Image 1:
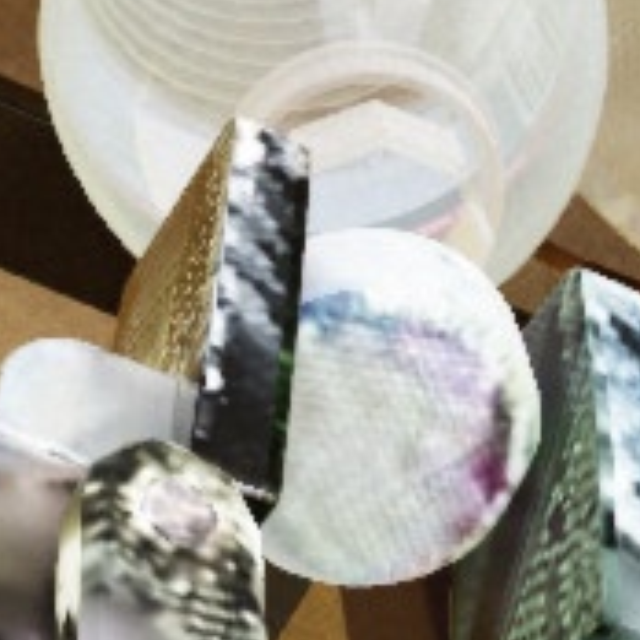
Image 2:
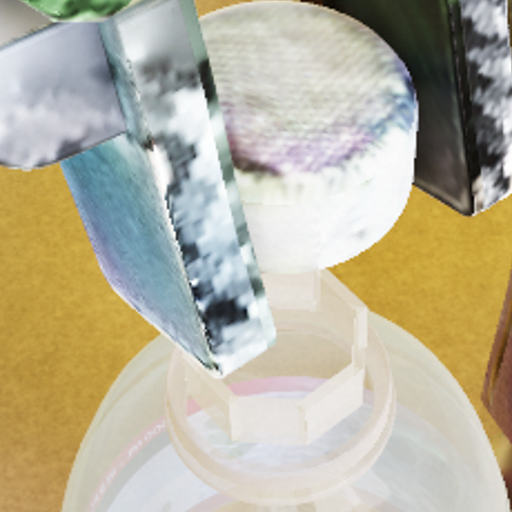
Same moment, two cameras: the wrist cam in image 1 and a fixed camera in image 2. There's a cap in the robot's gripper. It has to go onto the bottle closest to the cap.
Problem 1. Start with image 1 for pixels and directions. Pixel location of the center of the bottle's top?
(378, 241)
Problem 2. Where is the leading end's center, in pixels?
(359, 379)
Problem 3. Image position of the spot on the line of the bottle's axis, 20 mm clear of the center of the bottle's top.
(405, 347)
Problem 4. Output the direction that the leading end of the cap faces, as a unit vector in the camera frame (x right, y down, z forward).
[-0.11, -0.34, 0.93]
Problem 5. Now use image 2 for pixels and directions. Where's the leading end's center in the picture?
(277, 167)
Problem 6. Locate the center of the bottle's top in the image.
(276, 332)
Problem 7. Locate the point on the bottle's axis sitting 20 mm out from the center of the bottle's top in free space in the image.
(270, 218)
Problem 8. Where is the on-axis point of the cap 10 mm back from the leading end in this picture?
(277, 95)
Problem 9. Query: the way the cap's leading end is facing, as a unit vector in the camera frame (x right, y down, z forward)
[-0.04, 0.55, 0.83]
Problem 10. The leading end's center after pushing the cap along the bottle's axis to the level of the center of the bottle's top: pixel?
(283, 301)
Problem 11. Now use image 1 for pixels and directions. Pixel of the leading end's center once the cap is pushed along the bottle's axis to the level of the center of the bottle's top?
(332, 254)
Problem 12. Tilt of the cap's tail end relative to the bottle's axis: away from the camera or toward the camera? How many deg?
Toward, 1°
